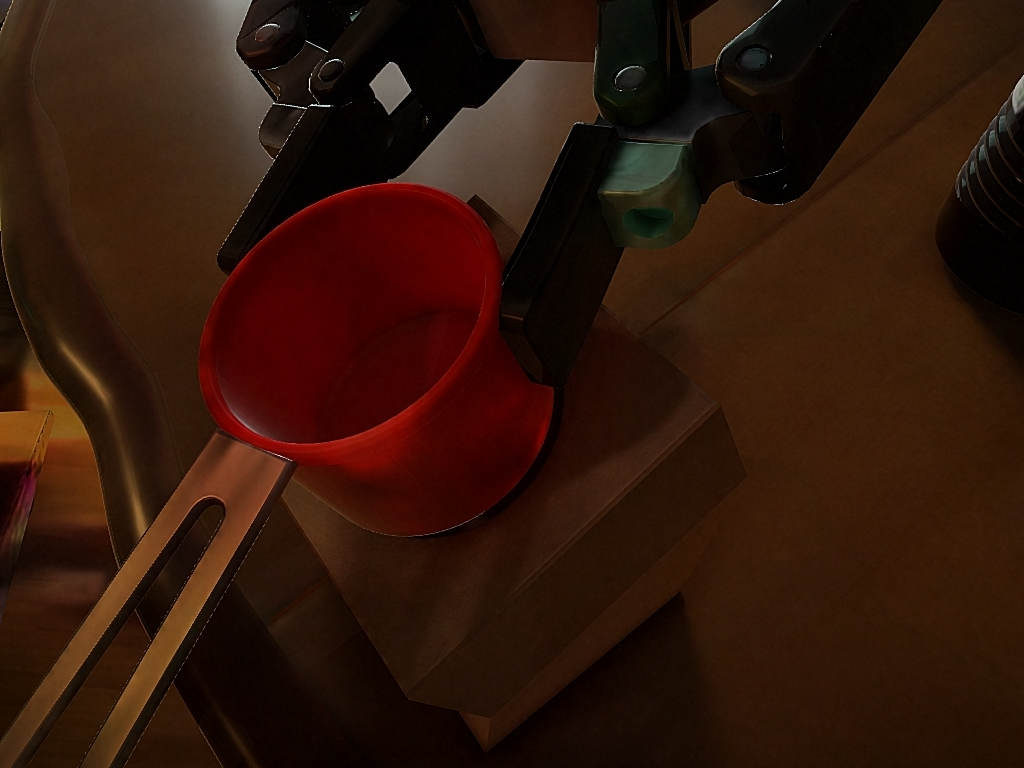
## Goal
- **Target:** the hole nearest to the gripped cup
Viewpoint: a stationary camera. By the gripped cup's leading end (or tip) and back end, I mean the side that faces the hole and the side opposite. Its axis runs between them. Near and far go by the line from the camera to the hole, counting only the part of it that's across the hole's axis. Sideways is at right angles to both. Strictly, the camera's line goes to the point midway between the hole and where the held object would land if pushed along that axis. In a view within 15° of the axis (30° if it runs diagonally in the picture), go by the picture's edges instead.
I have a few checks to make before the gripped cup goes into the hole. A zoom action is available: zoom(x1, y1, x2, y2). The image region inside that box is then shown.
zoom(220, 90, 750, 620)
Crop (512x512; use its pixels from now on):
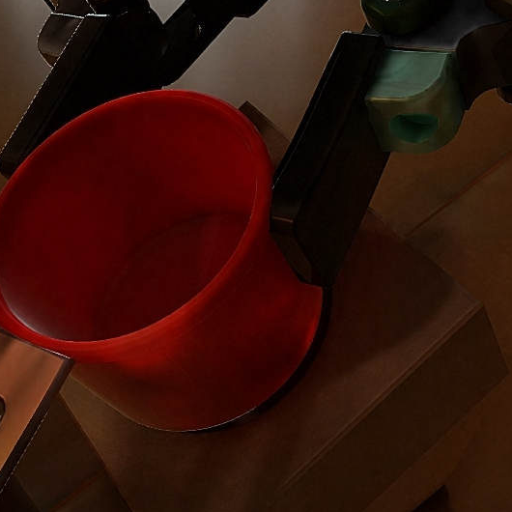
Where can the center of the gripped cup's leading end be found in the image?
(202, 313)
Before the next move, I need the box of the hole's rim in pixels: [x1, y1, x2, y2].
[105, 203, 332, 433]
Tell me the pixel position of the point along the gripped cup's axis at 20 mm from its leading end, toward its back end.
(159, 259)
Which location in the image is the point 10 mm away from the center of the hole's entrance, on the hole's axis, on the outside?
(191, 290)
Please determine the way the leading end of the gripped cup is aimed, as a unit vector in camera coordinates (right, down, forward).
[0.30, 0.50, 0.81]
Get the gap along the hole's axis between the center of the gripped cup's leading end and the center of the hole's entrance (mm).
6.2
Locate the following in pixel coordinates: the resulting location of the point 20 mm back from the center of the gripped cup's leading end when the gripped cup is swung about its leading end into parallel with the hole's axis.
(152, 269)
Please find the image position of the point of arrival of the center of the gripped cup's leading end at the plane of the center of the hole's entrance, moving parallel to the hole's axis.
(215, 324)
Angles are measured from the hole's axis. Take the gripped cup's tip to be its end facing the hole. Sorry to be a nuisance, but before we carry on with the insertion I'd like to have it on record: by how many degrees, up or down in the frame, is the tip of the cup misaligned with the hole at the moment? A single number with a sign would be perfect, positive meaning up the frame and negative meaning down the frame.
-5°
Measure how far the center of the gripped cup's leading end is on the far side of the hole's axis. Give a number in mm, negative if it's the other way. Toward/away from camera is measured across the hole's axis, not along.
-2.8
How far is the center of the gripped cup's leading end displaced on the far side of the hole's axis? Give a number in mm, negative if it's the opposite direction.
-2.8
